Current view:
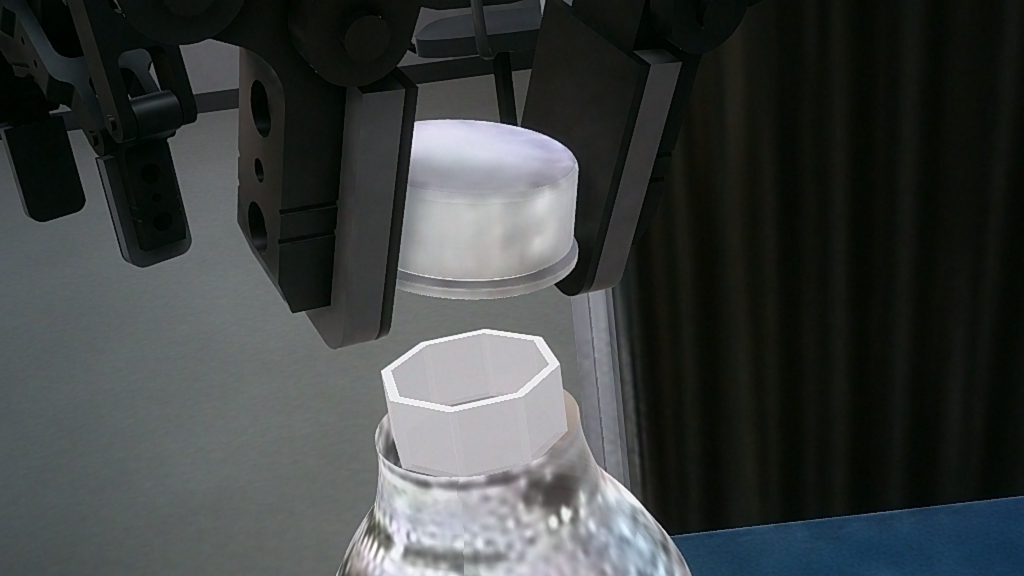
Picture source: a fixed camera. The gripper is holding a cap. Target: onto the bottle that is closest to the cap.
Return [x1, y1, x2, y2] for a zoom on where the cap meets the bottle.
[290, 130, 670, 510]
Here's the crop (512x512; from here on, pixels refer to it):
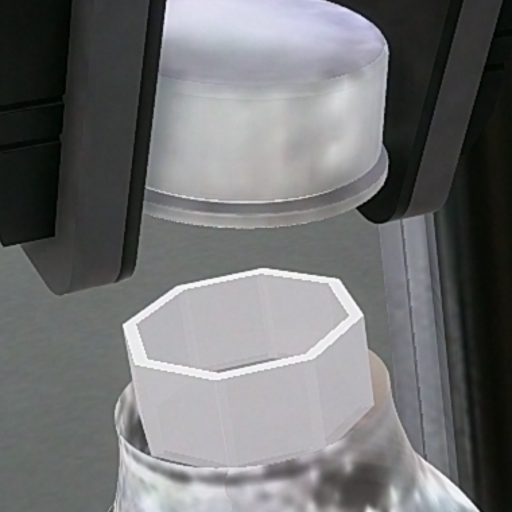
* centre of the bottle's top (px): (241, 319)
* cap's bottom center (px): (232, 160)
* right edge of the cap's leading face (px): (385, 162)
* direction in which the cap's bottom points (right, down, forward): [-0.06, 0.90, 0.43]
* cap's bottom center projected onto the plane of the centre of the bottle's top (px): (255, 314)
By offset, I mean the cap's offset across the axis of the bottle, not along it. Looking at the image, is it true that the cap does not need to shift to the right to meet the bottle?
Yes
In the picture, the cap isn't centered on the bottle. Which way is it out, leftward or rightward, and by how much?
Rightward, 2 mm
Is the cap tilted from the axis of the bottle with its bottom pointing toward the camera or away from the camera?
away
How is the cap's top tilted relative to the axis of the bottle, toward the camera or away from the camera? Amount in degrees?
toward, 4.5°
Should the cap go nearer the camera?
Yes
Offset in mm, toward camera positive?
-1 mm
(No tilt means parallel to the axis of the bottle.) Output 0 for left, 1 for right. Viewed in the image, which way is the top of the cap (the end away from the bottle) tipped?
1
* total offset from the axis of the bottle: 2 mm
